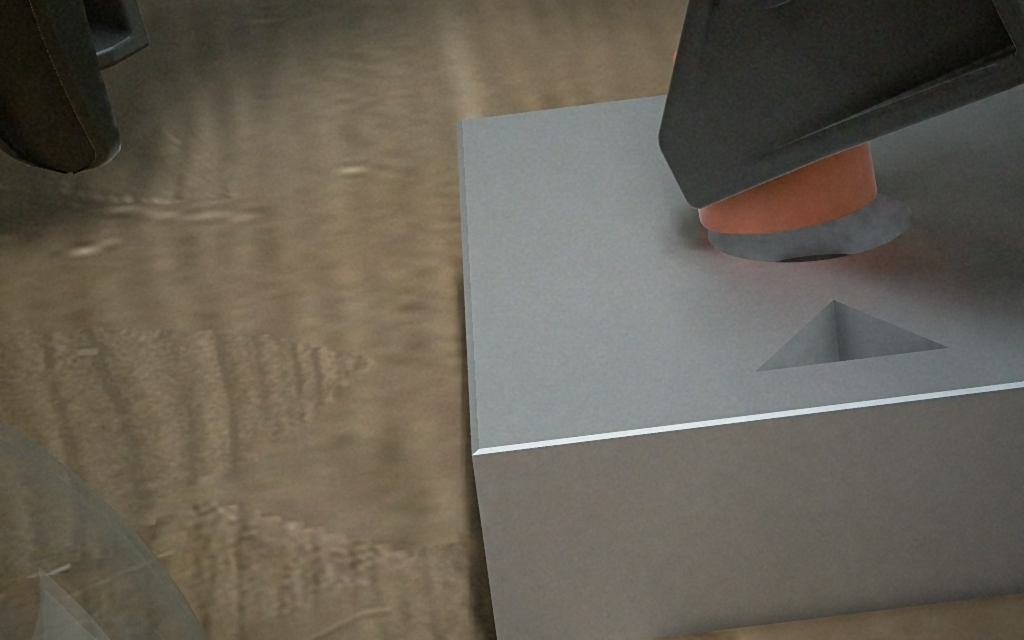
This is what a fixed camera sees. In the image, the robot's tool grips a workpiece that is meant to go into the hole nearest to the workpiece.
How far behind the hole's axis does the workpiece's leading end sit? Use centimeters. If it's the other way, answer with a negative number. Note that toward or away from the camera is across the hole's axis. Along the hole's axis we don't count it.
0.13
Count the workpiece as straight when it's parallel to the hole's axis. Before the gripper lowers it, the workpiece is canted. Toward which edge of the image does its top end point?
Left
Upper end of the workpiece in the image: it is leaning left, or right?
left
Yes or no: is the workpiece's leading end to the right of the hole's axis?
No
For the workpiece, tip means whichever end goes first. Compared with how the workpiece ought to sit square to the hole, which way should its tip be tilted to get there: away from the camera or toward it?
Away from the camera
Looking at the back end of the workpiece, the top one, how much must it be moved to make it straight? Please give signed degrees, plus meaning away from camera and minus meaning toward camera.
-5°
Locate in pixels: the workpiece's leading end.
(788, 206)
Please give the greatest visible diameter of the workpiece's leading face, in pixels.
179
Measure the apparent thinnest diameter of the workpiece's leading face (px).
46
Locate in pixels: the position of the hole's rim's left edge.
(707, 235)
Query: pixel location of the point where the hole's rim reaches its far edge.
(806, 190)
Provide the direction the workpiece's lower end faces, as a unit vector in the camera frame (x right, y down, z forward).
[0.18, 0.94, 0.28]
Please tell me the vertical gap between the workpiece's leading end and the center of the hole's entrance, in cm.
0.28
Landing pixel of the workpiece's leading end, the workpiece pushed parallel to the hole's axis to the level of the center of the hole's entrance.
(790, 223)
